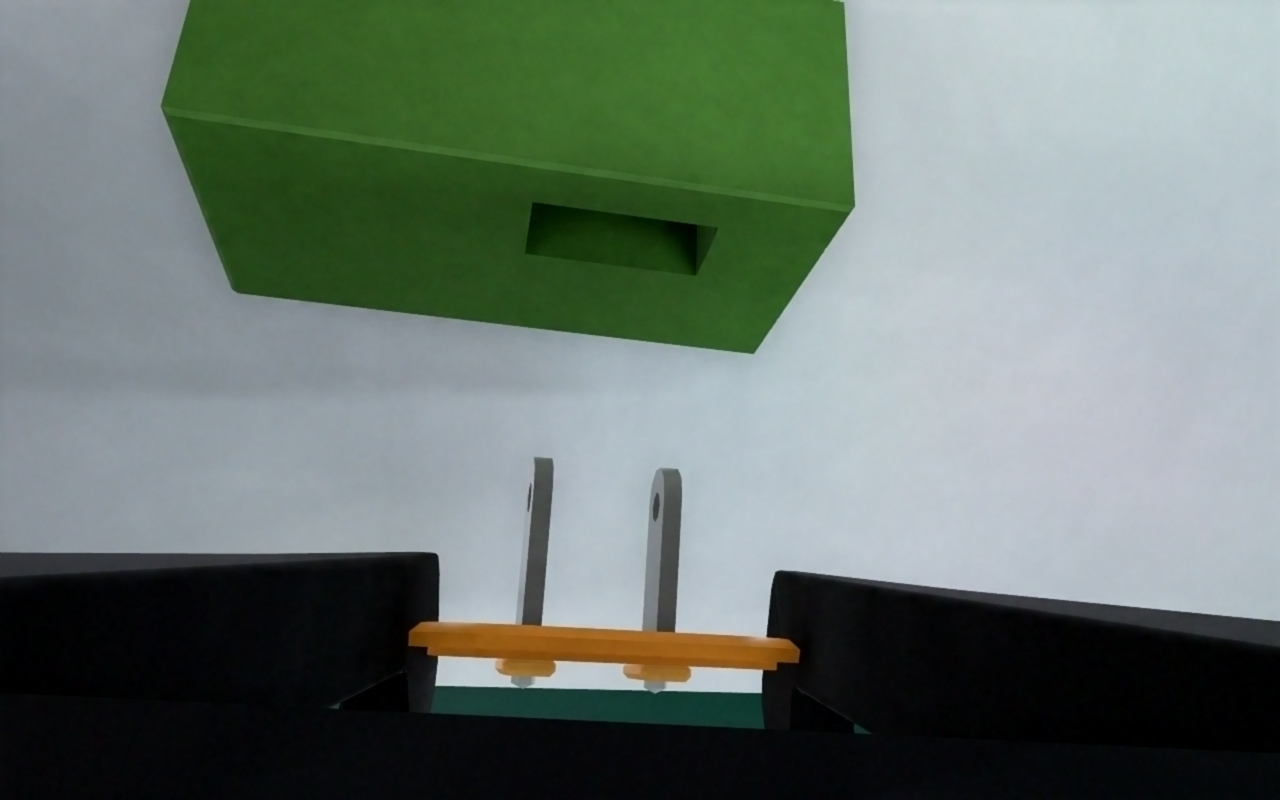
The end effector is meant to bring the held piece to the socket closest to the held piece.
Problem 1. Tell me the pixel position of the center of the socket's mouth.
x=619, y=241
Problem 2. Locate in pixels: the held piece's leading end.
x=605, y=464
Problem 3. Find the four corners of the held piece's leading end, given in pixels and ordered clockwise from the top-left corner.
x=535, y=453, x=682, y=465, x=669, y=474, x=529, y=463
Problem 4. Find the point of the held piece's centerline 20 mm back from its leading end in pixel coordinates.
x=595, y=679
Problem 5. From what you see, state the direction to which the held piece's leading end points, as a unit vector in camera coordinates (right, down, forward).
[0.04, -0.97, 0.25]
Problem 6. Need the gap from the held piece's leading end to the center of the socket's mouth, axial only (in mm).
19 mm
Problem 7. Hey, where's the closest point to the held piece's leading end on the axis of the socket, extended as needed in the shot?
x=609, y=425
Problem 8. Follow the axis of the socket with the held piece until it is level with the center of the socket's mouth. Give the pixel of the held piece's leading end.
x=614, y=293
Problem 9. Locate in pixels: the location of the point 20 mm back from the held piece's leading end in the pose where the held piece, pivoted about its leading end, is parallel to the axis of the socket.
x=593, y=677
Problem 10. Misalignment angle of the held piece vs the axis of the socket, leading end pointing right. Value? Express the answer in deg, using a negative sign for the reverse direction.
0
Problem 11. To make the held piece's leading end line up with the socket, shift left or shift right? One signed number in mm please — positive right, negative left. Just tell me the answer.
0
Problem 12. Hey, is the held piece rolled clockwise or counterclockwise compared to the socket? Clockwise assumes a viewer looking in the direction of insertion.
Clockwise
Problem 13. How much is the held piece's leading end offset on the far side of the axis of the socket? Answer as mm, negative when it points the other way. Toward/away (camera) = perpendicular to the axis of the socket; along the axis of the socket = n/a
+10
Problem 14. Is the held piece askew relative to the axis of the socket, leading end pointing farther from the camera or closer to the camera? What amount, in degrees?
Closer, 8°
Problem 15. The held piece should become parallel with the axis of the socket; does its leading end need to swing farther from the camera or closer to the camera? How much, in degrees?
Farther, 8°
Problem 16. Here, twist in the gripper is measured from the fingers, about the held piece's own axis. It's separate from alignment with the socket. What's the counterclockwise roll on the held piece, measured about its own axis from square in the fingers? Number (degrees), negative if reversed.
-10
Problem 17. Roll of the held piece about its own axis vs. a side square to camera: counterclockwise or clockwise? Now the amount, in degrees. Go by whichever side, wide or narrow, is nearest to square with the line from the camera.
Clockwise, 10°
